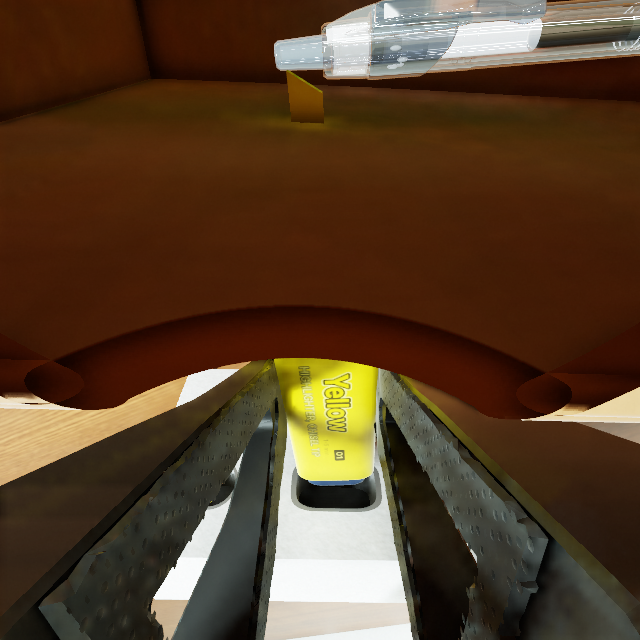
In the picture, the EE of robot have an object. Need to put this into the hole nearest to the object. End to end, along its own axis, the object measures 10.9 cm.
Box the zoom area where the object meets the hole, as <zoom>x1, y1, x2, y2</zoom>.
<zoom>220, 320, 430, 530</zoom>
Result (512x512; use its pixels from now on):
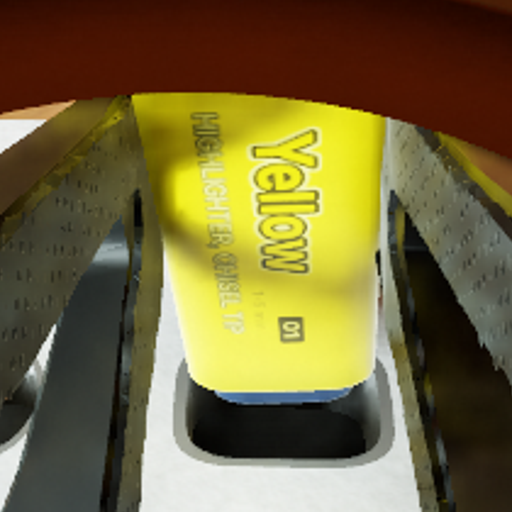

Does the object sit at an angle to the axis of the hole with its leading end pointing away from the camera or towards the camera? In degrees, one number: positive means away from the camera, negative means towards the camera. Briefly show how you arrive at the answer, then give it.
If it were straight, the object would be seen about 28° from end-on
It's seen about 28° from end-on
Its rear end leans 28 - 28 = 0°
Answer: 0

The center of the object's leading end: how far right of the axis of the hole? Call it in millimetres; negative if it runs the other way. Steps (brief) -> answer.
Leading end at [283, 372], hole at [282, 401]
Gap along the axis ≈ 1.7 mm
Pushed straight in, it lands at [282, 379]
Its miss has a component of 1.8 px left
Scale that way ≈ 7.45 px/mm
Offset = 1.8 / 7.45 = 0.2 mm
Answer: -0.2

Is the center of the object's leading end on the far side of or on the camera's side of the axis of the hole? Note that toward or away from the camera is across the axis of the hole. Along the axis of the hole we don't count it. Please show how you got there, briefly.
Leading end at [283, 372], hole at [282, 401]
Gap along the axis ≈ 1.7 mm
Pushed straight in, it lands at [282, 379]
Its miss has a component of 22.4 px away from the camera
Scale that way ≈ 7.23 px/mm
Offset = 22.4 / 7.23 = 3.1 mm
Answer: Far side

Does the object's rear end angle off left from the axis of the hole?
Yes

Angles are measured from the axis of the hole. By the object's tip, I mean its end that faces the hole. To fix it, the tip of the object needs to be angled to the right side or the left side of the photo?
It needs to be angled to the left side.

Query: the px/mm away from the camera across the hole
7.4

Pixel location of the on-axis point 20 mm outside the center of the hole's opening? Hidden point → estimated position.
[288, 319]

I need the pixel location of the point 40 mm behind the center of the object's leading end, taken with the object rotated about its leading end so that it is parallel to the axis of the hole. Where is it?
[296, 180]
